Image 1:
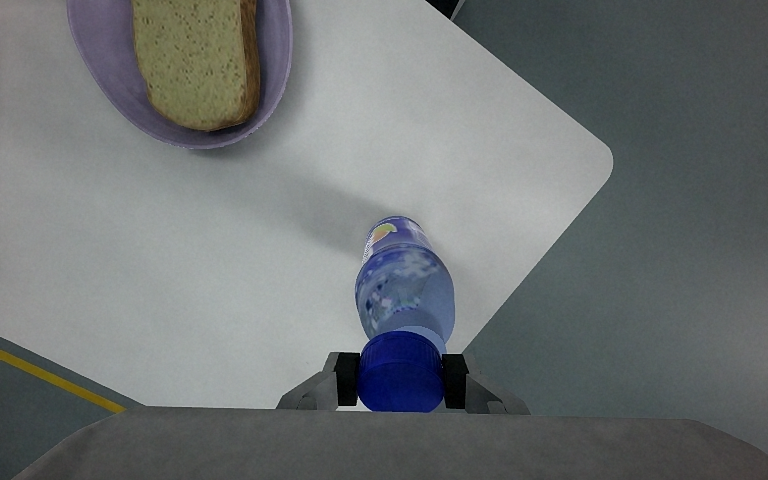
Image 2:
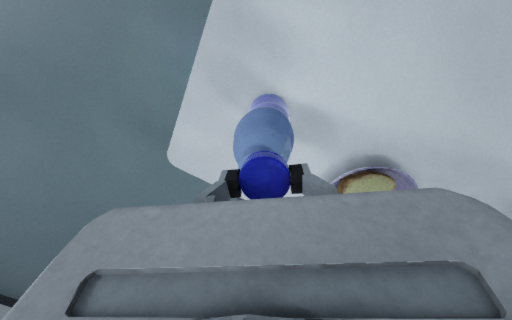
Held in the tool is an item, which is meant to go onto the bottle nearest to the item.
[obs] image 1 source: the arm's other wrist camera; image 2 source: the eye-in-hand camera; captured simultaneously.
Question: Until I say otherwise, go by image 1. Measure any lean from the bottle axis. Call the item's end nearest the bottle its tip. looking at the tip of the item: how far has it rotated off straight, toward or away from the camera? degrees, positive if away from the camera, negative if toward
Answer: -10°
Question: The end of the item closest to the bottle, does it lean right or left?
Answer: It leans right.
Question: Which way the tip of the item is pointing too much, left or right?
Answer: It points too much to the right.
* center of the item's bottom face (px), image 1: (400, 361)
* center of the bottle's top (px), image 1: (413, 354)
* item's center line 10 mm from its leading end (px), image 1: (400, 378)
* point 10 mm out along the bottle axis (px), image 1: (415, 367)
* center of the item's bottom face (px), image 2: (264, 172)
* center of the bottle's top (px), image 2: (257, 171)
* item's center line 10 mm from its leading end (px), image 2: (264, 177)
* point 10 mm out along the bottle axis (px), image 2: (256, 177)
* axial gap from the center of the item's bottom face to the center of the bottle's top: 4.3 mm
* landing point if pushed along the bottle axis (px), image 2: (265, 170)
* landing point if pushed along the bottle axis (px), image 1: (400, 355)
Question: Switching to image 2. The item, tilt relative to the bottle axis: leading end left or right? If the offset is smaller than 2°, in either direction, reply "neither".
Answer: neither
